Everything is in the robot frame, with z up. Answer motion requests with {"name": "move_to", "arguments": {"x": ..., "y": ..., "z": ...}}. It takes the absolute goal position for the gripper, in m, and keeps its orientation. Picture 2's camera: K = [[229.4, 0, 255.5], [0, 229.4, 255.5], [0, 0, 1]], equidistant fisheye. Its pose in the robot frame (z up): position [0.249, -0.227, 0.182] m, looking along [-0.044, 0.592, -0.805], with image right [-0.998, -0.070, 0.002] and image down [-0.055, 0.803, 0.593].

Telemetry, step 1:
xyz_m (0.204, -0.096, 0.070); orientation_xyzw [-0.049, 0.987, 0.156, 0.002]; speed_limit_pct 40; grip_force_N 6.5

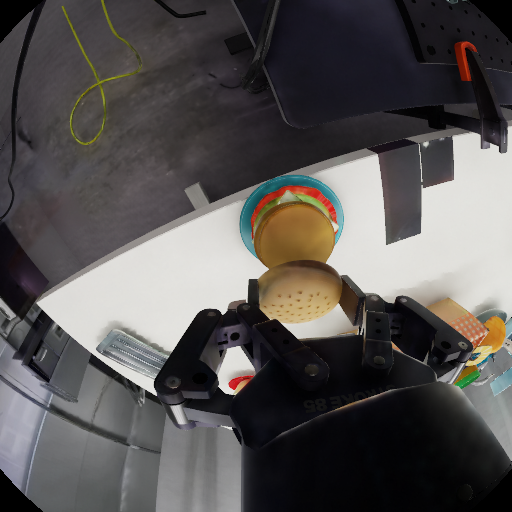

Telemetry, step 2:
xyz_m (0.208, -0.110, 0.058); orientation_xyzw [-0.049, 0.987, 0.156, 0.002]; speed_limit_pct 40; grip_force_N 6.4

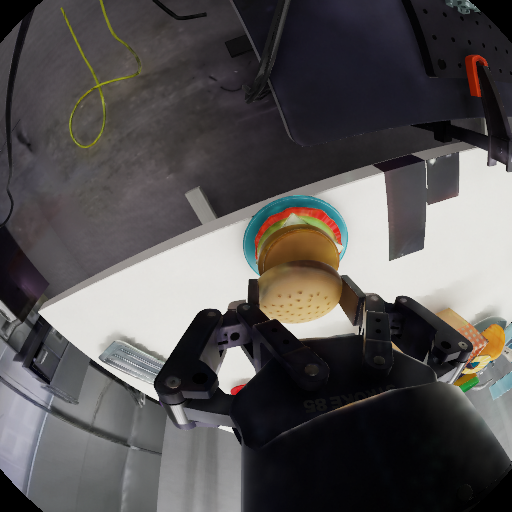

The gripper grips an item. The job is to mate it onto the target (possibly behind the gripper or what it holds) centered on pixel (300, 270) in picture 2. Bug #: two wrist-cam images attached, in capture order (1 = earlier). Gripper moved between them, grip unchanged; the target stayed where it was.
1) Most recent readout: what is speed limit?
40%

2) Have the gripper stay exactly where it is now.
{"name": "move_to", "arguments": {"x": 0.208, "y": -0.110, "z": 0.058}}
